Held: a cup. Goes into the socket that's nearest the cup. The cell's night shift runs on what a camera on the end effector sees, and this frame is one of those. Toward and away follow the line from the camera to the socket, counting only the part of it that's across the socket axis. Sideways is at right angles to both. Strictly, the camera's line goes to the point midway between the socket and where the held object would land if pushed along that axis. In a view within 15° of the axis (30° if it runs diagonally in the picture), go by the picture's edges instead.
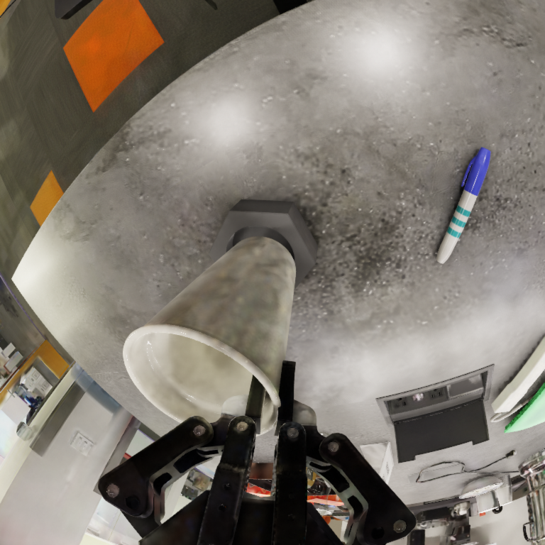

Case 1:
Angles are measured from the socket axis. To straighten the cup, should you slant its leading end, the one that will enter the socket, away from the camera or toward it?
toward
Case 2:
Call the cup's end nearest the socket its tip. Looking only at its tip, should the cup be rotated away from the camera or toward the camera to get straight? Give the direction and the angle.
Toward the camera, 4°
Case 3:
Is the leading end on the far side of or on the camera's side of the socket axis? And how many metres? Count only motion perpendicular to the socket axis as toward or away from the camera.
0.0081 m to the camera's side
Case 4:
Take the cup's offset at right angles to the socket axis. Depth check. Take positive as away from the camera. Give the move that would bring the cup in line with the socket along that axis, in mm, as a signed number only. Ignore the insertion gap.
+8.1
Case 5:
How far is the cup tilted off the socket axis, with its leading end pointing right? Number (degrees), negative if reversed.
2
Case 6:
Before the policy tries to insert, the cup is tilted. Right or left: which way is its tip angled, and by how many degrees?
Right, 2 degrees
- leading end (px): [261, 268]
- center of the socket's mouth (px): [259, 258]
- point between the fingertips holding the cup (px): [274, 369]
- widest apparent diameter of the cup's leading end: 68 px
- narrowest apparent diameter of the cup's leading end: 59 px
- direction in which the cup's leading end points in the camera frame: [0.21, -0.46, 0.86]
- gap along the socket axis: 0.0268 m
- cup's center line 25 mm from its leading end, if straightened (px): [254, 282]
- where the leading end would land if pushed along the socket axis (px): [267, 254]
